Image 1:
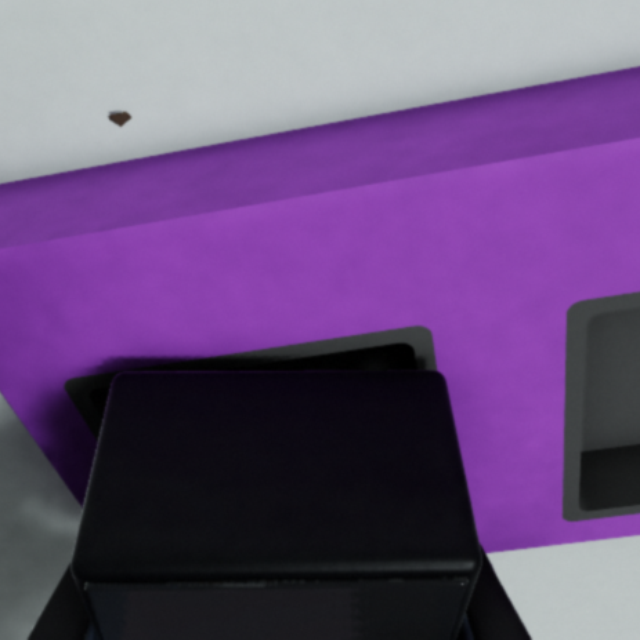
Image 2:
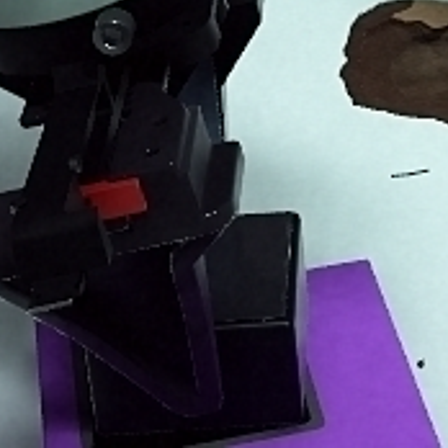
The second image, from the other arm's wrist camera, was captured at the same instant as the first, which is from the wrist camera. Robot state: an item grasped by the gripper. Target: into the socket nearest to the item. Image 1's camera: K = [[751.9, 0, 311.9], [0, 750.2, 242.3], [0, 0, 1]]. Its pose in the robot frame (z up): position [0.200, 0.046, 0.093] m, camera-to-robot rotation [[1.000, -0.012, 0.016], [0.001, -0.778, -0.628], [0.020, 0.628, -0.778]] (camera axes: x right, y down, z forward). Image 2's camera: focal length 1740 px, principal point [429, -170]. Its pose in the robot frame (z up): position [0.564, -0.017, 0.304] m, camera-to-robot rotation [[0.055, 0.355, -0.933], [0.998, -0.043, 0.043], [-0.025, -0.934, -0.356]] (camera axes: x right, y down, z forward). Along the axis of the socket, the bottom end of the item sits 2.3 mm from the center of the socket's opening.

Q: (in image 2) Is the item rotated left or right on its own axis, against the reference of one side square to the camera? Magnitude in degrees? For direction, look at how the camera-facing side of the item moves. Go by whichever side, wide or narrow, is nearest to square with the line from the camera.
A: Left, 8.9 deg
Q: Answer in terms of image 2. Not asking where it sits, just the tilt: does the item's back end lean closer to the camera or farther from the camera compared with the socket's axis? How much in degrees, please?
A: Closer, 0.1 deg
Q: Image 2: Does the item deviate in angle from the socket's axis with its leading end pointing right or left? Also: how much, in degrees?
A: Right, 1.5 deg
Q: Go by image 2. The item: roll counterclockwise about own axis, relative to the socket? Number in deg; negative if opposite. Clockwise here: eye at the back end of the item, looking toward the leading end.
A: -12.4
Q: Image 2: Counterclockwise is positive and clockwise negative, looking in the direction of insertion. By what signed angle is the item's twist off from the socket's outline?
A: -12.4°
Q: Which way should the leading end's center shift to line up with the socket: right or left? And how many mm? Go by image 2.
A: Left, 4.1 mm
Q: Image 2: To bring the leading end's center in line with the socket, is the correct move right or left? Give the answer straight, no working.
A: Left
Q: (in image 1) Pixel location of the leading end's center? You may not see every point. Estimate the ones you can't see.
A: [281, 464]
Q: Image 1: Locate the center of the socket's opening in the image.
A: [283, 466]
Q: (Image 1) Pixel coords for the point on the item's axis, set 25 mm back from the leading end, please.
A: [279, 620]
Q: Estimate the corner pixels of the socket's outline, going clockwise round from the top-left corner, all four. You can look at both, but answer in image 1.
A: [85, 390], [412, 340], [443, 528], [187, 560]
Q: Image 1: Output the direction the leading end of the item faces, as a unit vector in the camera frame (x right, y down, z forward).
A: [-0.02, -0.65, 0.76]
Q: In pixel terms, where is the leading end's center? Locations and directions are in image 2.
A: [208, 368]
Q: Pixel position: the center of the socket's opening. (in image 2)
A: [192, 377]
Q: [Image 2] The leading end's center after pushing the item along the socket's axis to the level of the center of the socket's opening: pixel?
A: [208, 376]
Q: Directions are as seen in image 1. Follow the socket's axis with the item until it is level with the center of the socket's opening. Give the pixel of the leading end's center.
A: [281, 452]
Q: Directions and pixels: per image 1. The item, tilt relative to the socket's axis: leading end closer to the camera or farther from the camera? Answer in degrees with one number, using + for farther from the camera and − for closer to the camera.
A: -1.5
